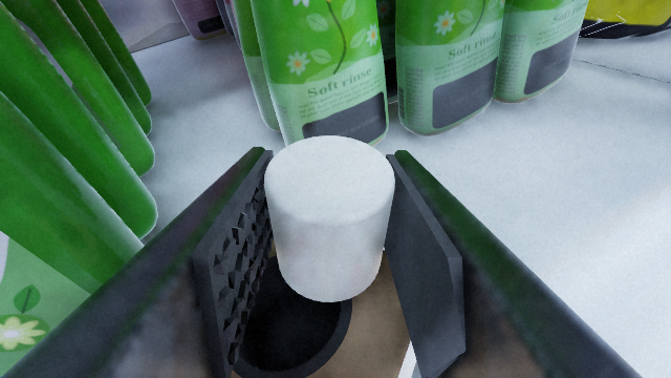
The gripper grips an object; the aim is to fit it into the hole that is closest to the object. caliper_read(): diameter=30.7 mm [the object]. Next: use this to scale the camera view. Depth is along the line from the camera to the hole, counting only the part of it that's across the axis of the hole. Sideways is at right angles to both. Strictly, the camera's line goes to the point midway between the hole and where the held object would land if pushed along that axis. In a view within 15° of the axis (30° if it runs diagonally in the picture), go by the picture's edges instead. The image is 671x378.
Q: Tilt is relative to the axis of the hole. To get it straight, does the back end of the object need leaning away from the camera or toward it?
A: Away from the camera
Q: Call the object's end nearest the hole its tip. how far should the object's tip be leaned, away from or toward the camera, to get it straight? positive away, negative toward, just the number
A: -5.7°
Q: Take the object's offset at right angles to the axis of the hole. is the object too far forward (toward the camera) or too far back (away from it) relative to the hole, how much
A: too far back, 6.8 mm
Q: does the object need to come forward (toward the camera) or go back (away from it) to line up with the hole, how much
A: forward, 6.8 mm
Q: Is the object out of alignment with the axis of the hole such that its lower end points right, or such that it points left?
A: Left
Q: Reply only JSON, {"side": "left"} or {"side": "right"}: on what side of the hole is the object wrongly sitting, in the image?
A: {"side": "right"}
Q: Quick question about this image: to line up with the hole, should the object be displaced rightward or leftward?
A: It should be displaced leftward.
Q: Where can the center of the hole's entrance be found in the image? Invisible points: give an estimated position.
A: [285, 308]
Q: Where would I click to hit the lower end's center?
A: [329, 255]
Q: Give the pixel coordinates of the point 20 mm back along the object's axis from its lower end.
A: [329, 211]
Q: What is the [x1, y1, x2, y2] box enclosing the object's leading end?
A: [278, 216, 380, 303]
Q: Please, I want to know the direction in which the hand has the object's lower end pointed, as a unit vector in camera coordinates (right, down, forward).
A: [-0.01, 0.72, 0.70]
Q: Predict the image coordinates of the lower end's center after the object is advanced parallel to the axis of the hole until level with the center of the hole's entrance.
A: [331, 262]
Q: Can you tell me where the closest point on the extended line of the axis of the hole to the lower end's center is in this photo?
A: [281, 301]
